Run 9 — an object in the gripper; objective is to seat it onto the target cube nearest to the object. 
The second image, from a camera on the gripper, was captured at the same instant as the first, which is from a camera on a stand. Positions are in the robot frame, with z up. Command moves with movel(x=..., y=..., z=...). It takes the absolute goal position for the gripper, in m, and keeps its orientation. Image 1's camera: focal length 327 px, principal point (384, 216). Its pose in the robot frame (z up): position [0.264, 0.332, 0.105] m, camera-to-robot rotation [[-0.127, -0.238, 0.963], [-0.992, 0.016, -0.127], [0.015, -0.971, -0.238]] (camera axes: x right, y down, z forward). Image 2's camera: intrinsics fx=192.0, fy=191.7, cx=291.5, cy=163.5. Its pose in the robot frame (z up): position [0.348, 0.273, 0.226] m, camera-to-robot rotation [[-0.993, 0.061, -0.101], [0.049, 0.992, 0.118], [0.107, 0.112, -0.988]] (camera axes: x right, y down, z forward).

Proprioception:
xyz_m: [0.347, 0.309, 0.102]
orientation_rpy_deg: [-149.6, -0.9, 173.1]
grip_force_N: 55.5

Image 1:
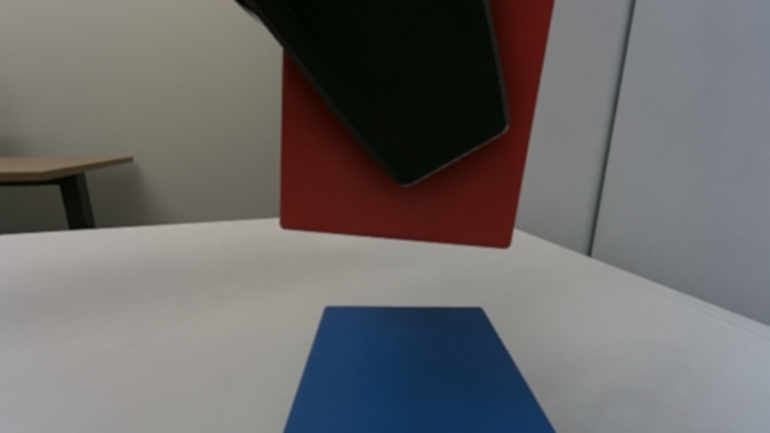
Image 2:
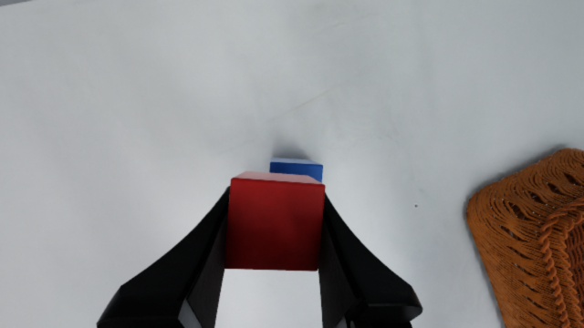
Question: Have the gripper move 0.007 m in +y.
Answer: movel(x=0.347, y=0.316, z=0.102)

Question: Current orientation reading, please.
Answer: [-149.6, -0.9, 173.1]
